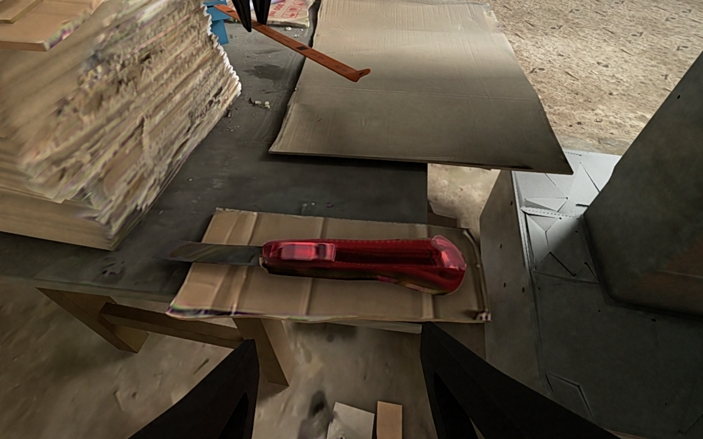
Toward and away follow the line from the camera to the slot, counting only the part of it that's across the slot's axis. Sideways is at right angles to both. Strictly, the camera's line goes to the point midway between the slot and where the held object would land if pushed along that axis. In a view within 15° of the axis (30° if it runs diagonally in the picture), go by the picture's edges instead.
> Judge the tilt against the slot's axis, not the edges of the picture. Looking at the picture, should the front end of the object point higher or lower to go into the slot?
lower
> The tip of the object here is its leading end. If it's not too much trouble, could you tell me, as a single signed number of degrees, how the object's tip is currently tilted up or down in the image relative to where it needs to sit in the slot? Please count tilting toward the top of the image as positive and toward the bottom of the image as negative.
+9°
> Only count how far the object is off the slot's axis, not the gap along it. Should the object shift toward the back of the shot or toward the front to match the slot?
Toward the front
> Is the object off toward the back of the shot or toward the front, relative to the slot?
Toward the back
